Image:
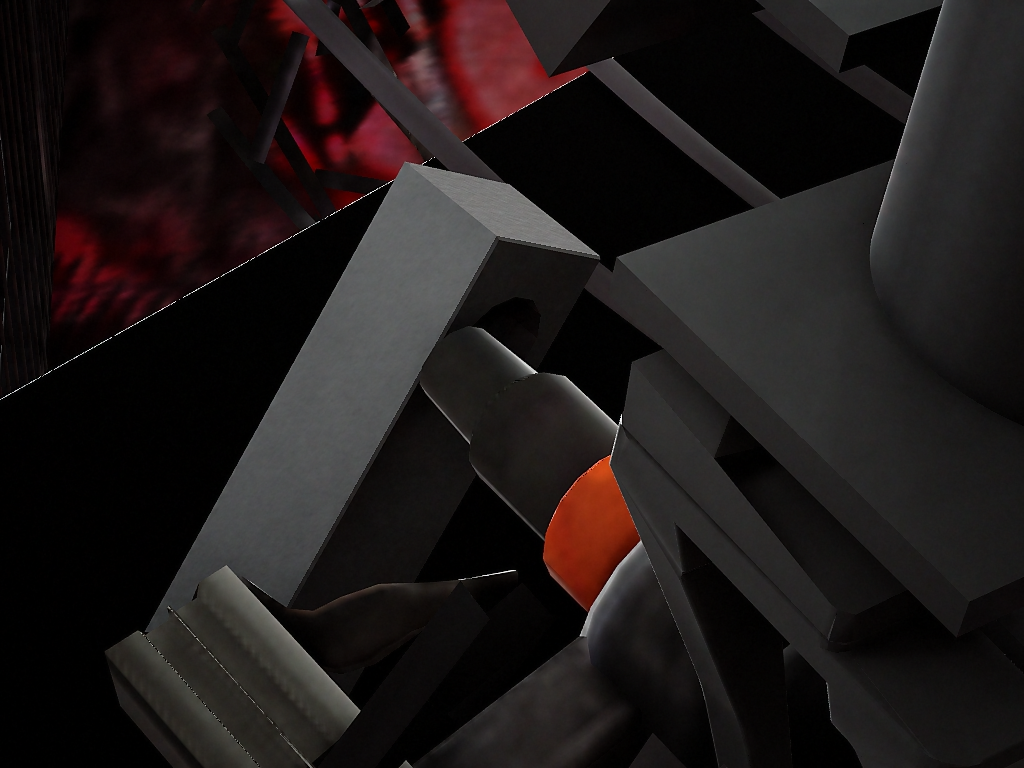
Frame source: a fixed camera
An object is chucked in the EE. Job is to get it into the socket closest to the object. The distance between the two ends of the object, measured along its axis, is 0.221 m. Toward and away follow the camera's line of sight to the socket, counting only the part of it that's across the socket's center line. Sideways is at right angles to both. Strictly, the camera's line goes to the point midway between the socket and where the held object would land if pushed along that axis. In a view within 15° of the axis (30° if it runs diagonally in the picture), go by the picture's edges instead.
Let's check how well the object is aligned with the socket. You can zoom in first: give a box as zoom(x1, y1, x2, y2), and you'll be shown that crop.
zoom(300, 220, 690, 610)
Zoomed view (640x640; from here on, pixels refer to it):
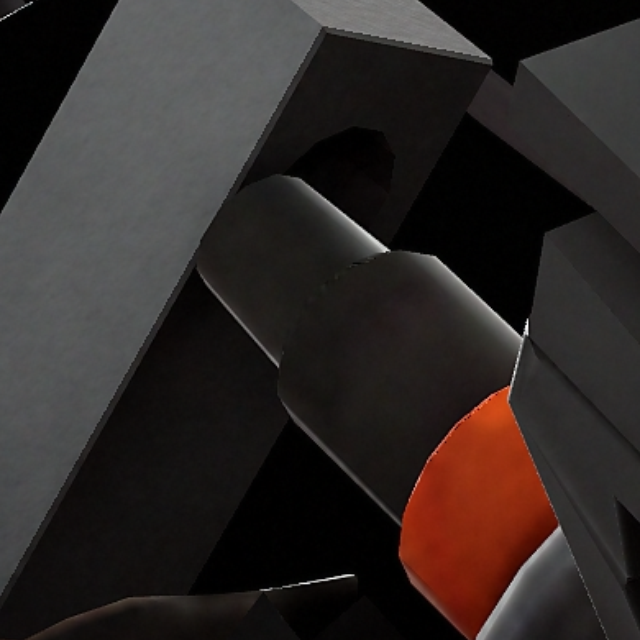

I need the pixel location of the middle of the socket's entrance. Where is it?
[323, 205]

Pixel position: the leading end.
[253, 232]

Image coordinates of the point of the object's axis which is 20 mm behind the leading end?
[377, 351]

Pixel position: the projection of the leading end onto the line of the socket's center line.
[339, 218]

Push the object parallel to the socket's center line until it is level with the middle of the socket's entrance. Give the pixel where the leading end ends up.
[238, 219]

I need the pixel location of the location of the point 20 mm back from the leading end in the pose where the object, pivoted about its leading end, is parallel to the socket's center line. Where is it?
[386, 345]

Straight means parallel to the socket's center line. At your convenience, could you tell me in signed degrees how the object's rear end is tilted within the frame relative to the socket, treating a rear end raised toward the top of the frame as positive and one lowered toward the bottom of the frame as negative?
-3°

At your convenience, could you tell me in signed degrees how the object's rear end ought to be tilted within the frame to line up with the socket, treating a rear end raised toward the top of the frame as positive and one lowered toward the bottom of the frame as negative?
+3°

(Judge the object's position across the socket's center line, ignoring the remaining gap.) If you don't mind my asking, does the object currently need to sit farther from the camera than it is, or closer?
farther

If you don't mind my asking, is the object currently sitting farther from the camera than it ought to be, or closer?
closer

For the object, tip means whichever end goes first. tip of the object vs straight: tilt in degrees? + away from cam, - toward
+2°

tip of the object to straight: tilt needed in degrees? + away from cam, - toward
-2°

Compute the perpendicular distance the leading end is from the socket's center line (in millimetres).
12

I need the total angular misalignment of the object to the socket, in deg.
3
